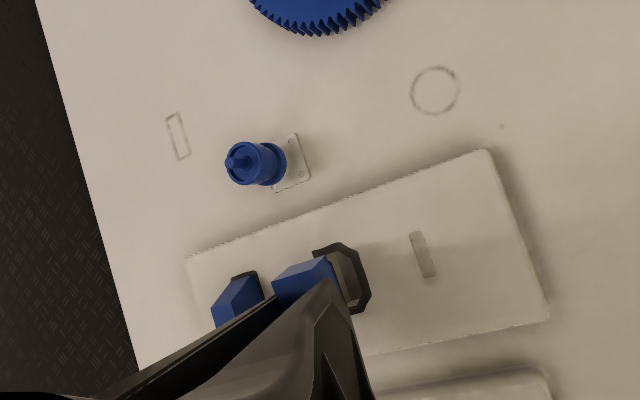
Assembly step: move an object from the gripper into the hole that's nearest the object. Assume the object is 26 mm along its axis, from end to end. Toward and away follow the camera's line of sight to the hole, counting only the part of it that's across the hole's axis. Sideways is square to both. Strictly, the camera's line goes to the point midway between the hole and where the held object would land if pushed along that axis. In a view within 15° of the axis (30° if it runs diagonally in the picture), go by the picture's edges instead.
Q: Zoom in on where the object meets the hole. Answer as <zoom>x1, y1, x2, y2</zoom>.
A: <zoom>270, 220, 400, 350</zoom>
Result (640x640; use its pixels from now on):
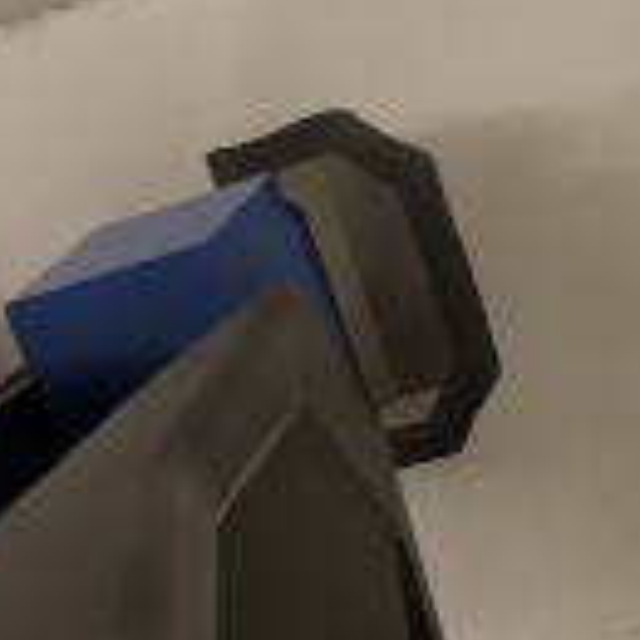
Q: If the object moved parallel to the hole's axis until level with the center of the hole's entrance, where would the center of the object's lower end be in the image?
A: (304, 300)
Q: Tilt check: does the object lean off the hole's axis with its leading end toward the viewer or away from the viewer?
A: Away
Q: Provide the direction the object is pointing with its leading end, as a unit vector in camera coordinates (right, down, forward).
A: [0.24, -0.11, 0.97]
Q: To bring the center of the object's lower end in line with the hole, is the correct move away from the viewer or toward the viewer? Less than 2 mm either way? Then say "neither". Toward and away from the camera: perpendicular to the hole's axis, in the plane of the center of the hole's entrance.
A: Toward
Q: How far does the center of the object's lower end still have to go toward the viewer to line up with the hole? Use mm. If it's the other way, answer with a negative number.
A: 4
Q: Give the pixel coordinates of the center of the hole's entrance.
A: (359, 292)
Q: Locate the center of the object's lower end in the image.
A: (278, 315)
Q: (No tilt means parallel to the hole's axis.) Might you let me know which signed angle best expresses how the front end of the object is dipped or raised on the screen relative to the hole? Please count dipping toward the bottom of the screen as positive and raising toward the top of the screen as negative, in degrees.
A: -8°
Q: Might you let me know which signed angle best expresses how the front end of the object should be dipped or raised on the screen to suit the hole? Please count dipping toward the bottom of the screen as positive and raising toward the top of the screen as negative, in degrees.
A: +8°
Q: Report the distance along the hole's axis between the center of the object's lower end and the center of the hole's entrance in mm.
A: 4 mm
